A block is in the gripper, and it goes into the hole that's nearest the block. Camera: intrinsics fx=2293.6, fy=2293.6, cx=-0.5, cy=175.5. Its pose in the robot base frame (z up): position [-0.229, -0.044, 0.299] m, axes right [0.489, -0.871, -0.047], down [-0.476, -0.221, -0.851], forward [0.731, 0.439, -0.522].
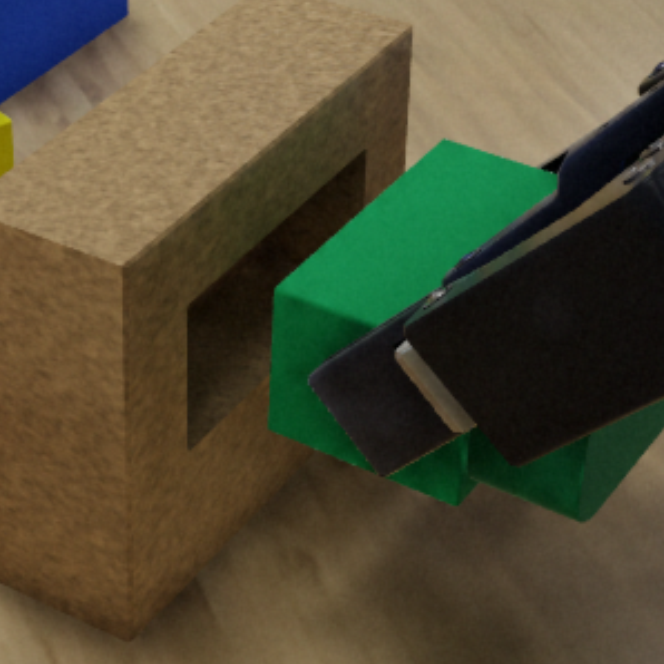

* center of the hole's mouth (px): (279, 295)
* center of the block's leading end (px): (358, 279)
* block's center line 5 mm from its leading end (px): (382, 288)
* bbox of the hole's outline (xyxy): [187, 147, 366, 453]
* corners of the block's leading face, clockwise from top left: (273, 288), (444, 136), (432, 272), (266, 432)
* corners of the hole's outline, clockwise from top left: (187, 305), (366, 147), (360, 287), (187, 453)

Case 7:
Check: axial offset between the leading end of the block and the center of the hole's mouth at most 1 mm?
no
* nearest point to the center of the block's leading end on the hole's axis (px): (347, 319)
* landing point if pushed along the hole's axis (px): (290, 256)

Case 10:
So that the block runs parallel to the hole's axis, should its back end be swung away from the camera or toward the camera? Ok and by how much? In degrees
0 degrees

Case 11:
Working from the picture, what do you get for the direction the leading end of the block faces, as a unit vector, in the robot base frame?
[0.13, 0.99, 0.02]

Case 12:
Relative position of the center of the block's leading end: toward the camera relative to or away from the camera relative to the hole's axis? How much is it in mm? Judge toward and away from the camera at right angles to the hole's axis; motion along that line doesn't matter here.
toward, 1.5 mm

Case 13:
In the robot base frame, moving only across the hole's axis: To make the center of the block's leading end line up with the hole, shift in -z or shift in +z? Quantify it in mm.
-z, 7.0 mm

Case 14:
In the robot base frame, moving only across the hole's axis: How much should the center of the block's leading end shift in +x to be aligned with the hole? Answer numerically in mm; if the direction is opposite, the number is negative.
-3.6

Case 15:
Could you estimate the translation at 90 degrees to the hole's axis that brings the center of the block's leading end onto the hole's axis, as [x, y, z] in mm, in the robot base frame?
[-3.6, 0.5, -7.0]

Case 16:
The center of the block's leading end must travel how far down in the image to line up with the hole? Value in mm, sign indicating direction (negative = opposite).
7.8

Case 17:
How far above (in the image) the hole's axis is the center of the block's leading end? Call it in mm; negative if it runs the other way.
7.8

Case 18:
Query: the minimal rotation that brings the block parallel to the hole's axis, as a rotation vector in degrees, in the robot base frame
[-1, 0, 0]

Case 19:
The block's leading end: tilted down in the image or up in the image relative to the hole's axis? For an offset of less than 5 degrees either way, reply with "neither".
neither
